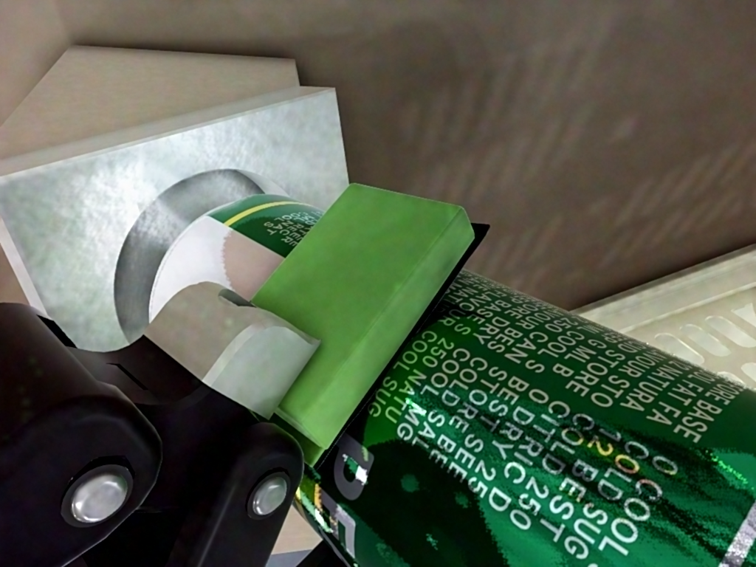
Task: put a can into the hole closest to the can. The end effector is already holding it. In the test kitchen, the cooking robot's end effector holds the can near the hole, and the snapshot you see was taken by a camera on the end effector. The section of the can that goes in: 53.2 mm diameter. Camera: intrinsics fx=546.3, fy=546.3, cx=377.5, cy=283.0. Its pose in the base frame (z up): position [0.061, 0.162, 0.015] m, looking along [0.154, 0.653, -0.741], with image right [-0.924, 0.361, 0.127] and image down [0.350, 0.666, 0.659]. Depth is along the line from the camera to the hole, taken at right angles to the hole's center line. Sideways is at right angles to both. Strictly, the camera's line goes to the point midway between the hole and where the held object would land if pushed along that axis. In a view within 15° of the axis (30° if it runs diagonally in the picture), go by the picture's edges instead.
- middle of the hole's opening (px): (226, 278)
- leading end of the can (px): (243, 289)
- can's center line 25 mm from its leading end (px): (298, 326)
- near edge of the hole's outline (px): (129, 230)
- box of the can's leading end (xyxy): [149, 197, 318, 374]
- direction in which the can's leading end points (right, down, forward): [-0.66, -0.33, 0.67]
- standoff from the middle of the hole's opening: 4 mm
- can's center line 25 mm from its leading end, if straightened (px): (303, 319)
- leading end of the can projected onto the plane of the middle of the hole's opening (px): (235, 285)
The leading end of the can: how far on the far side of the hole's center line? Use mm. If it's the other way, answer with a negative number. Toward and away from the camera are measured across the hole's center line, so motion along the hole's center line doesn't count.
+4
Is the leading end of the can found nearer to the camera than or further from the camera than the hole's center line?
further
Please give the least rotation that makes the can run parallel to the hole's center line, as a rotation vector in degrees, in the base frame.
[1, -4, 1]
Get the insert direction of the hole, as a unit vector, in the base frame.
[0.66, 0.00, -0.75]
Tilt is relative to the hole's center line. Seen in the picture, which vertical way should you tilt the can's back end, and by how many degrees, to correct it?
Up, 4.6°
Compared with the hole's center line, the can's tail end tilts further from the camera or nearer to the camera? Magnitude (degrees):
0.2° nearer
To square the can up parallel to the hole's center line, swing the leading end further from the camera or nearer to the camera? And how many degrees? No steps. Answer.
0.2° nearer
